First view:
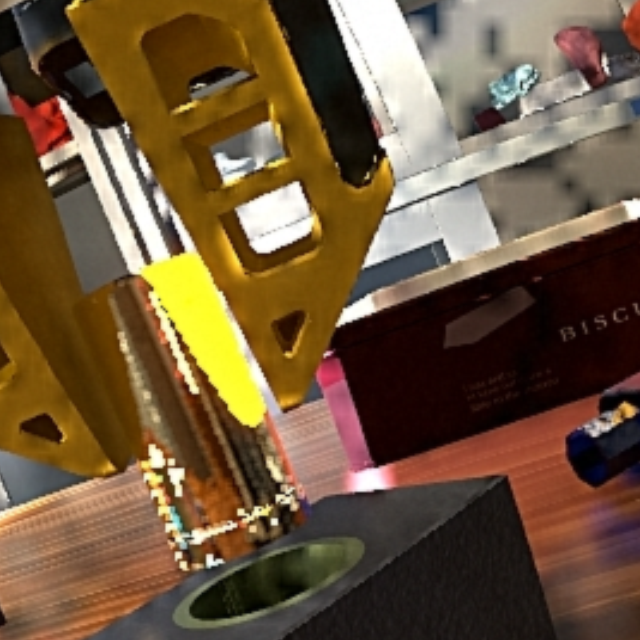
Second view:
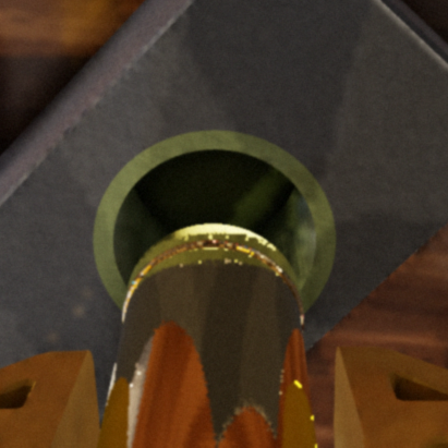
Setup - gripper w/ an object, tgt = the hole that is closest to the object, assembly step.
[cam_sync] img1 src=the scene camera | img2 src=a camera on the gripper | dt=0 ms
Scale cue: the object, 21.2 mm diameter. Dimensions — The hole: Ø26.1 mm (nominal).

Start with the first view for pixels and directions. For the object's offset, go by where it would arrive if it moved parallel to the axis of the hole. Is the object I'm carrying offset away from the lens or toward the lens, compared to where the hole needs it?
It's offset toward the lens.

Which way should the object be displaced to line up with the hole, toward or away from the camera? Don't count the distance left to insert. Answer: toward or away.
away

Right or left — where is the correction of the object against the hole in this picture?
Right
